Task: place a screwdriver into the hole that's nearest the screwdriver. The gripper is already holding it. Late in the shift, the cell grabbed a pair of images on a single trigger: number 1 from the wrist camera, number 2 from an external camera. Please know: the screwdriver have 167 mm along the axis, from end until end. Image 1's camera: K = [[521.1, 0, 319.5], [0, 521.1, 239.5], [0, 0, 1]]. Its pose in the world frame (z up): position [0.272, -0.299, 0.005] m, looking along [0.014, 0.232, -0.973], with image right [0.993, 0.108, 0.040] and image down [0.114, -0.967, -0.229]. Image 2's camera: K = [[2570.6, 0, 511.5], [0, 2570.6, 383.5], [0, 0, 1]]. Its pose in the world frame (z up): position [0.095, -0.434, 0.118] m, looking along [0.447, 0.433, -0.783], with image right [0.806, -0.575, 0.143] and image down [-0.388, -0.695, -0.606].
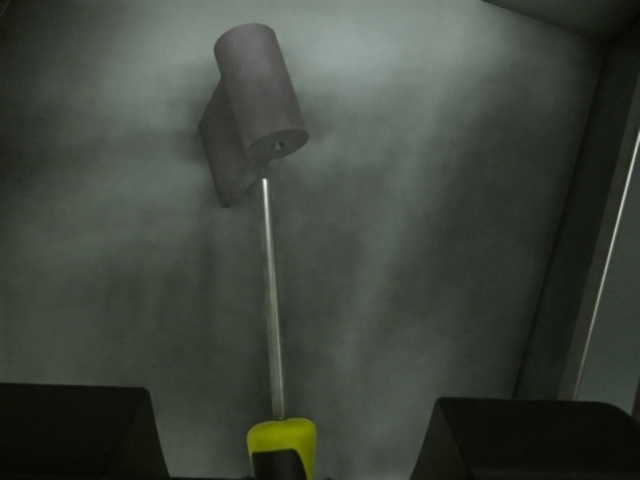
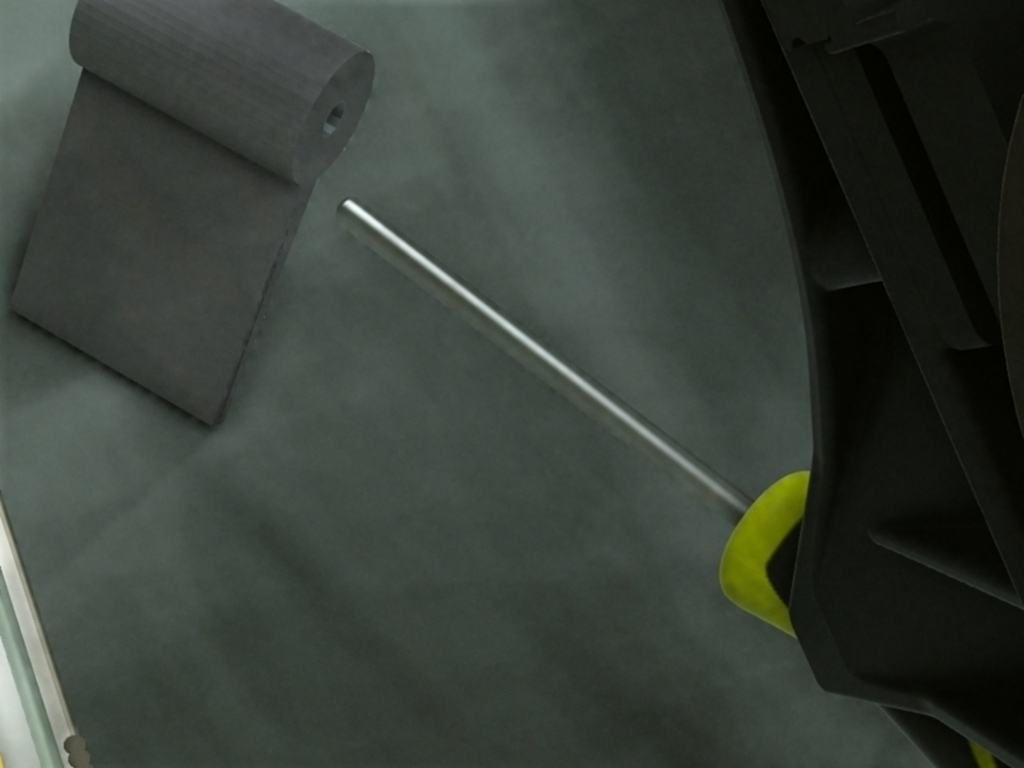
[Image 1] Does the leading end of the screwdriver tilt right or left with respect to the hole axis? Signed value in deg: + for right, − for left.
11.7
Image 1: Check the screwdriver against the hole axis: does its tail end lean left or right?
Left
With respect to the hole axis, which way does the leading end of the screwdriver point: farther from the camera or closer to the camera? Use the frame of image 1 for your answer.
Farther
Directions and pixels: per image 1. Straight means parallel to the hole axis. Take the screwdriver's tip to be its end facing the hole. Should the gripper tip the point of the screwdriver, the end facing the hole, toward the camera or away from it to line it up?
Toward the camera
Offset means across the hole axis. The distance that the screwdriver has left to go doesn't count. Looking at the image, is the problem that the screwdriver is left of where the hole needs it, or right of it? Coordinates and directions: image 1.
It's left of it.
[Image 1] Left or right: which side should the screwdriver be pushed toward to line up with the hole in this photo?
right
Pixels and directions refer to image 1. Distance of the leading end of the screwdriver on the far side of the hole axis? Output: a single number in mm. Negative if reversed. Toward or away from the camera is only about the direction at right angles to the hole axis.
7.5
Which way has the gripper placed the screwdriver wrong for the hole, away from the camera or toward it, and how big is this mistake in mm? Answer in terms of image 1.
Away from the camera, 7.5 mm.
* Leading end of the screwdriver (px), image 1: (264, 179)
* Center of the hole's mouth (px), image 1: (277, 145)
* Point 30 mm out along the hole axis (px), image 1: (304, 229)
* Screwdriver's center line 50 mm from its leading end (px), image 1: (275, 325)
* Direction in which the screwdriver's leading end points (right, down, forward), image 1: [-0.10, -0.96, 0.28]
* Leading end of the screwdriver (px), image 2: (342, 207)
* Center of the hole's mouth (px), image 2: (334, 118)
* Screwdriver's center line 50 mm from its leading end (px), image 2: (598, 401)
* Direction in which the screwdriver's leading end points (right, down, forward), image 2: [-0.74, -0.56, 0.37]
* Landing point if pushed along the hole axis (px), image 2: (302, 184)
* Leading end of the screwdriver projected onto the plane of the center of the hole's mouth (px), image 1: (258, 160)
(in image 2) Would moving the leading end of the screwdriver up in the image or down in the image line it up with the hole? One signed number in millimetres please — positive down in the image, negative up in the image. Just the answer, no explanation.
-10.7
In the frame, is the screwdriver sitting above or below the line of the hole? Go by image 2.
Below
